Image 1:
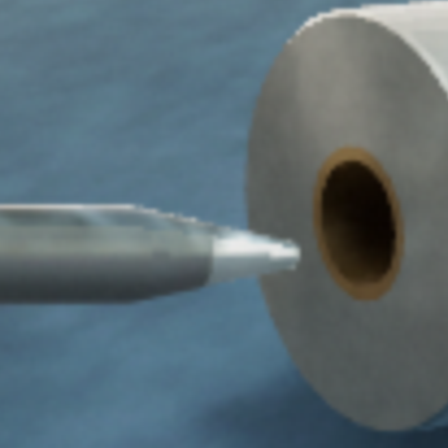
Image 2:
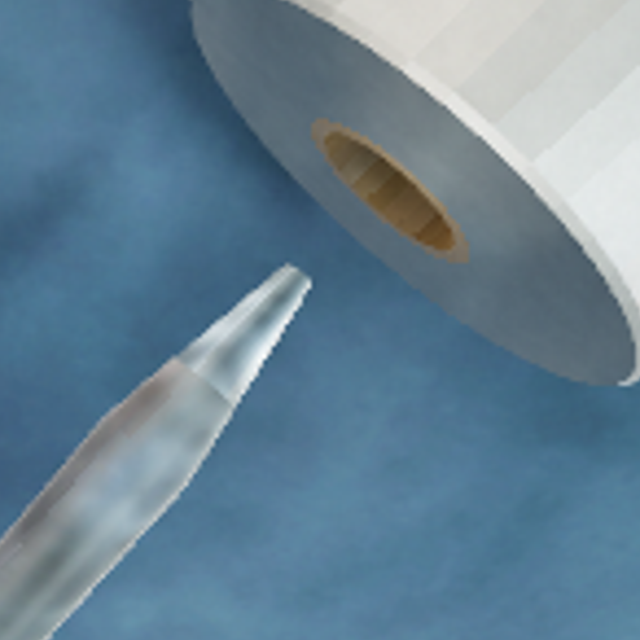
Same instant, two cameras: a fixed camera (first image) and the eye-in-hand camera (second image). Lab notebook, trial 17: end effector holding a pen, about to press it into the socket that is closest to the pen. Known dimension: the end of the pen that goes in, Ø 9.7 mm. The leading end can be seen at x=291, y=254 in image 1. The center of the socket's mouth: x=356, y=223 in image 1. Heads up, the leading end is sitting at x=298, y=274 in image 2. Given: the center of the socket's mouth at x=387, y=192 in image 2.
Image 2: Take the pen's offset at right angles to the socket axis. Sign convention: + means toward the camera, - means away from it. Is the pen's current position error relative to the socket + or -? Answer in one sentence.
The error is -.
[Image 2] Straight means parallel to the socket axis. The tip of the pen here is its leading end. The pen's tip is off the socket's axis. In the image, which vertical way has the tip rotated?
Up
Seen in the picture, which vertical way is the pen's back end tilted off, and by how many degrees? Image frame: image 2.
Down, 6°
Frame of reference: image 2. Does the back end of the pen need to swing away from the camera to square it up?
Yes
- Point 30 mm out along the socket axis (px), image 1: x=111, y=264
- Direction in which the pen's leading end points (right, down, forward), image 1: [0.78, 0.03, 0.62]
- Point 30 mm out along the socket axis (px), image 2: x=123, y=442
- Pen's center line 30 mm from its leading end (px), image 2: x=77, y=528
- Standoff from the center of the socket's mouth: 8.9 mm
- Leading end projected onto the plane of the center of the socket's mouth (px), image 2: x=381, y=195
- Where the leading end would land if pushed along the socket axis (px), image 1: x=360, y=243
